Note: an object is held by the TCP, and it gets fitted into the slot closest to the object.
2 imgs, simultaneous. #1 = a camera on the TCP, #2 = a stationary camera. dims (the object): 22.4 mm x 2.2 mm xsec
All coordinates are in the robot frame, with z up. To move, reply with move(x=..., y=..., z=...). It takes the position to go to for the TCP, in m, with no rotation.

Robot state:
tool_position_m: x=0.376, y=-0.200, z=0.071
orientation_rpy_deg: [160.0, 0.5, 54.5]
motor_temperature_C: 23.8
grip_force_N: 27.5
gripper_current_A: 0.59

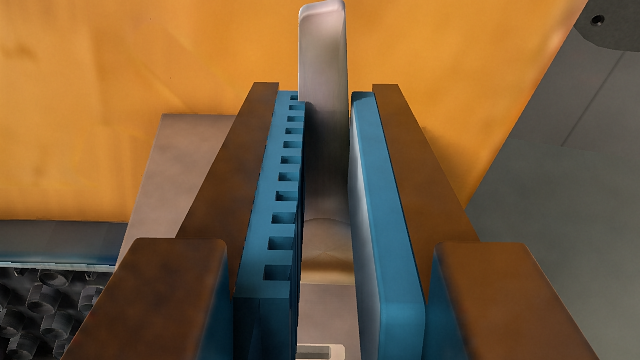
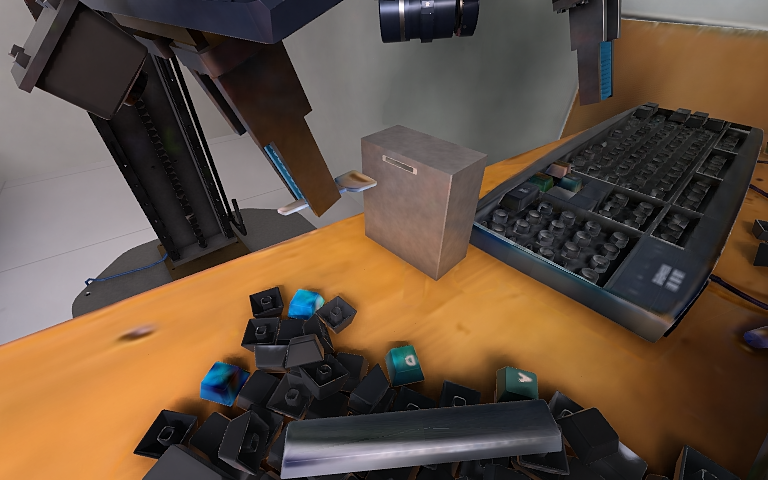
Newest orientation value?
[160.0, 0.5, 54.5]
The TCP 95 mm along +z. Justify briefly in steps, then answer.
Now at x=0.376, y=-0.200, z=0.071
Move by x=0.000, y=0.000, z=0.095
x: 0.376 + 0.000 = 0.376
y: -0.200 + 0.000 = -0.200
z: 0.071 + 0.095 = 0.166
=> move(x=0.376, y=-0.200, z=0.166)
